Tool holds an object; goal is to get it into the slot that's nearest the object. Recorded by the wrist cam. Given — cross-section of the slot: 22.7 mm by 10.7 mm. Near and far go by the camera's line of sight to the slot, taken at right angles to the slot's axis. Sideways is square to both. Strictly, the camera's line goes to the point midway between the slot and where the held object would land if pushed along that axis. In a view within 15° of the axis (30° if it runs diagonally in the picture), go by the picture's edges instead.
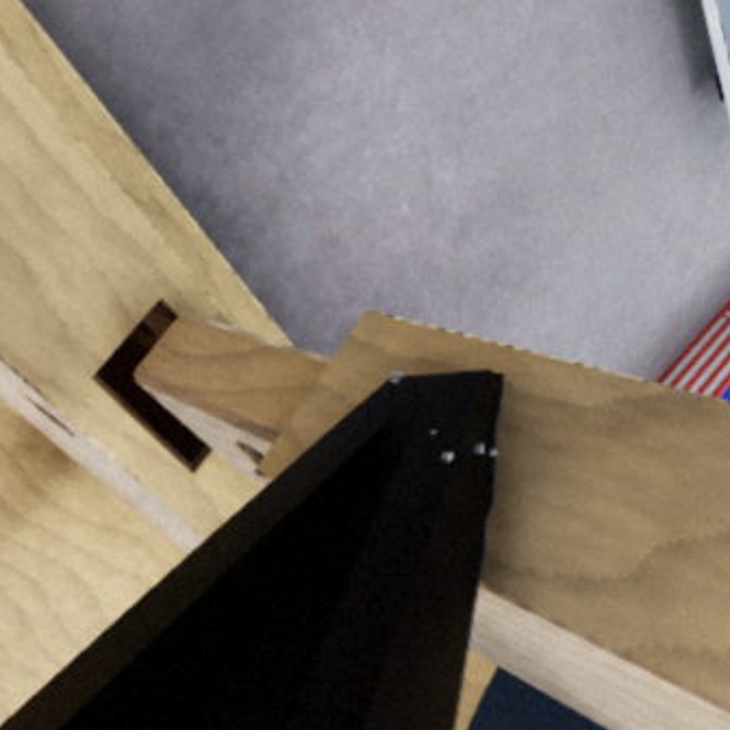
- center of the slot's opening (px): [177, 389]
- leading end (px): [209, 391]
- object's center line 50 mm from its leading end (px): [496, 512]
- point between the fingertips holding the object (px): [523, 467]
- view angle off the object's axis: 34°
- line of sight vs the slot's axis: 43°
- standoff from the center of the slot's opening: 5.2 mm
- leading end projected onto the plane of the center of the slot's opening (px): [185, 377]
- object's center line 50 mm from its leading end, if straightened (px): [531, 570]
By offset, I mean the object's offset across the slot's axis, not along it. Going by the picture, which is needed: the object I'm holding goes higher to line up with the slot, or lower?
lower
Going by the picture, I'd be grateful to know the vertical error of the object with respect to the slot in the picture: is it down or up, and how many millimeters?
Up, 1.7 mm
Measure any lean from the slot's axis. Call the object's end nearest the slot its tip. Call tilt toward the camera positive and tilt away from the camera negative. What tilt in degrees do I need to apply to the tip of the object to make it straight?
+11°
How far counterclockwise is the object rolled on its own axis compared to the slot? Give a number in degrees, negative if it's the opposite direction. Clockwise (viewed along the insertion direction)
1
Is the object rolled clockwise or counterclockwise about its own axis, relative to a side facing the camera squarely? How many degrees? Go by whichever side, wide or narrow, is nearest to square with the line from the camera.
clockwise, 15°
